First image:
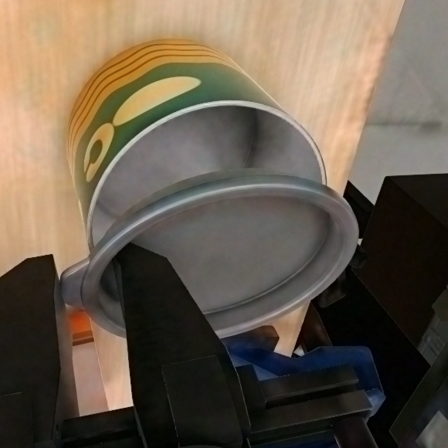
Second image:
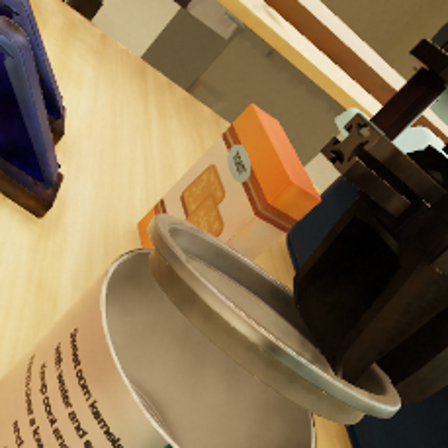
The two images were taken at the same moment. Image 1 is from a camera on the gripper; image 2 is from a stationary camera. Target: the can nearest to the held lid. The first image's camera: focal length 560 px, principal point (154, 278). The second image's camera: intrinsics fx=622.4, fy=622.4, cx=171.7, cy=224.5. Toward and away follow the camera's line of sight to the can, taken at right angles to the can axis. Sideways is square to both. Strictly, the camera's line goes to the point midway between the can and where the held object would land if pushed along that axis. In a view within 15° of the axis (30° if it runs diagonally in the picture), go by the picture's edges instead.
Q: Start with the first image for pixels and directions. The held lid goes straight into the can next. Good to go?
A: Not yet. Tilt the held lid's back end 10 deg right and 16 deg toward the camera, pivoting on its leading end. Move the held lid 3.1 mm right. Then slide it straight in.
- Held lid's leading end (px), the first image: (211, 250)
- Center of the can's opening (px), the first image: (210, 221)
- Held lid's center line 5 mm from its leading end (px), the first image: (216, 267)
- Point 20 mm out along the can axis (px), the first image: (236, 267)
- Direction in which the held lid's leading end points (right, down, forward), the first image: [-0.19, -0.83, 0.52]
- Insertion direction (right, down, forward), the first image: [-0.23, -0.61, 0.76]
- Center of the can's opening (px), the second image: (215, 357)
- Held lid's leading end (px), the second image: (251, 331)
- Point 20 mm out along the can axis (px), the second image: (276, 307)
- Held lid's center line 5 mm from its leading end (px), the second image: (265, 314)
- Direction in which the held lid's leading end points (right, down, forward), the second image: [-0.58, 0.80, 0.16]
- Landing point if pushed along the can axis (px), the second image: (222, 355)
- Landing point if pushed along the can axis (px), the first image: (200, 228)
